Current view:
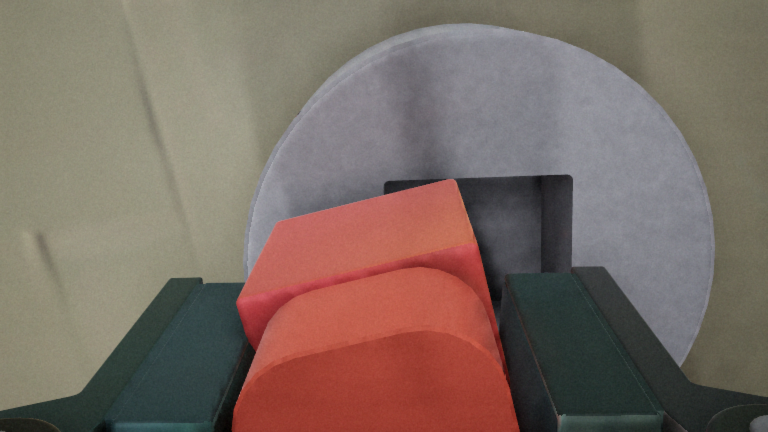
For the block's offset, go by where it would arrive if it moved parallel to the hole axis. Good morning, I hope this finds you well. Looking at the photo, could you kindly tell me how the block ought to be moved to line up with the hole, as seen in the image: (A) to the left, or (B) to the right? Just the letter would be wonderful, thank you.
B
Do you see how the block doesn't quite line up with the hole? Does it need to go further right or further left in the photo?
It needs to go further right.
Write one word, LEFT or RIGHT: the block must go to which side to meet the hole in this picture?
RIGHT
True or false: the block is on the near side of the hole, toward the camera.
True
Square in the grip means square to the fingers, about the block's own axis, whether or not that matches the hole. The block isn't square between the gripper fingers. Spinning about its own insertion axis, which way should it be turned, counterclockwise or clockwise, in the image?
clockwise
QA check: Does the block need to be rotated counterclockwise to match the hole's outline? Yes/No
No
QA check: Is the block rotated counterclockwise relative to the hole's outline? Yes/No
Yes
